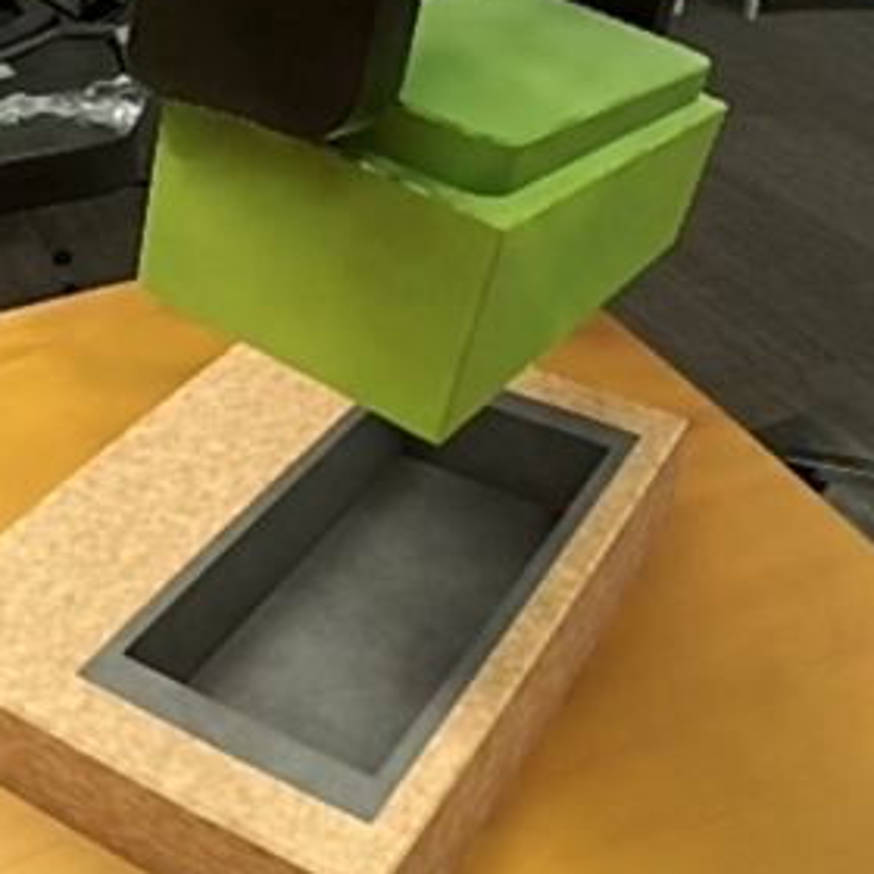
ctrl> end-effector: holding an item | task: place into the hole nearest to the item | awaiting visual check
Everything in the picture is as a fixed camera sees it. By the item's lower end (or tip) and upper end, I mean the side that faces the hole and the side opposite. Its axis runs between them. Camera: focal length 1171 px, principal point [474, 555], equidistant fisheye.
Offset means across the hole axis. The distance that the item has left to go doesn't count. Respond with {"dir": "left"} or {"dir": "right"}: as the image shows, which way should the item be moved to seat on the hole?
{"dir": "left"}

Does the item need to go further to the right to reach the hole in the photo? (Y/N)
N

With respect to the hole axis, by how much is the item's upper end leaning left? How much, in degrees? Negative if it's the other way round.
-12.2

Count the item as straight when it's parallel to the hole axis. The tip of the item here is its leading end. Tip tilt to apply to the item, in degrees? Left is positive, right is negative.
-12.2°

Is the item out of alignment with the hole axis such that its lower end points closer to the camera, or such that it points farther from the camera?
Closer

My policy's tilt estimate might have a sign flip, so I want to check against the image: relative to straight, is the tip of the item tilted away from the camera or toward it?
The tip is tilted toward the camera.
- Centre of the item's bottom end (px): [449, 257]
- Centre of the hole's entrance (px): [391, 539]
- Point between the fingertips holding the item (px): [436, 119]
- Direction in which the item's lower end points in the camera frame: [-0.27, 0.75, 0.61]
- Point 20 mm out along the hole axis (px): [393, 406]
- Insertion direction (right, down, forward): [-0.06, 0.75, 0.66]
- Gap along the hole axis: 39 mm
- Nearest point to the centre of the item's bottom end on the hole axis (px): [396, 256]
